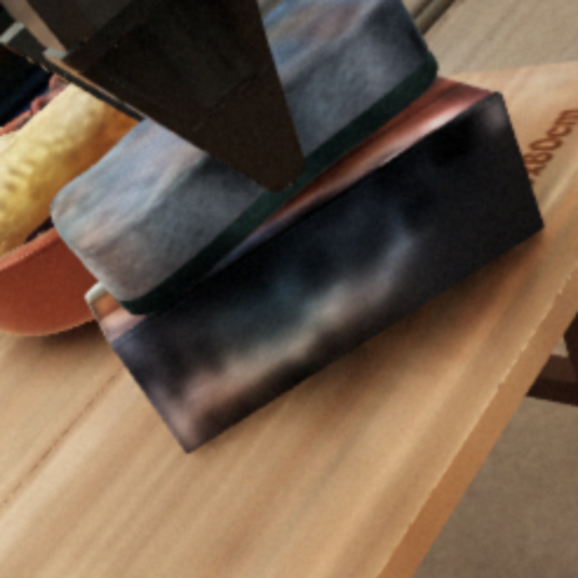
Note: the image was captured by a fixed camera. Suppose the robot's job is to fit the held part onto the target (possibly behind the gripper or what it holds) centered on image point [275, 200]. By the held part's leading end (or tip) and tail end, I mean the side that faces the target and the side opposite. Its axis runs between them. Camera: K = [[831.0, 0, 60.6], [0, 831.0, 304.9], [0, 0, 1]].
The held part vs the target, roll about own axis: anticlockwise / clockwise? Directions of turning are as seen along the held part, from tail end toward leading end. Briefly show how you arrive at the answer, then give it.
Across its leading end, its midline runs from (112, 293) to (388, 59)
Matched to the target, that would run from (111, 291) to (392, 60)
So it's rolled about 2° anticlockwise
Answer: Anticlockwise
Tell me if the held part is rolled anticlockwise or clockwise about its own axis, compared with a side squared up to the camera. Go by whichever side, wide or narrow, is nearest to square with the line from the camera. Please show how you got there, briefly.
Across its leading end, its midline runs from (112, 293) to (388, 59)
Square to the camera, that would run from (107, 281) to (405, 63)
So it's rolled about 11° anticlockwise
Answer: Anticlockwise
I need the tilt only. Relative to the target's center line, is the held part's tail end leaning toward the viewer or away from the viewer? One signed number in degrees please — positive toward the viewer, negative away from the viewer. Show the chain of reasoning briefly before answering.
If it were straight, the held part would be seen about 63° from end-on
It's seen about 67° from end-on
Its tail end leans 67 - 63 = 4° away from the viewer, so its leading end points toward the viewer
Answer: -4
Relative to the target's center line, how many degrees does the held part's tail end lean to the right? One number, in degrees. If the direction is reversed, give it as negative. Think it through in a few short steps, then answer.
Leading end at (248, 178)
10 mm back along its center line: (230, 153)
If it were straight, that would be at (234, 152)
The difference has a component of 4.7 px to the left
At about 3.46 px/mm, that's 4.7 / 3.46 = 1.4 mm
Its tail end leans asin(1.4 / 10) = 8° that way, so its leading end points to the right
Answer: -8
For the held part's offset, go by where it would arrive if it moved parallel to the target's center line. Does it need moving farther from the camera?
Yes.
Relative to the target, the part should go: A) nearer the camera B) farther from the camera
B
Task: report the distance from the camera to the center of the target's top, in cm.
27.6 cm
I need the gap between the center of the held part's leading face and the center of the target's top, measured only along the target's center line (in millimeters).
15.5 mm
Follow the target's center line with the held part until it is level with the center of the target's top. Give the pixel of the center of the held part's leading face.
(268, 217)
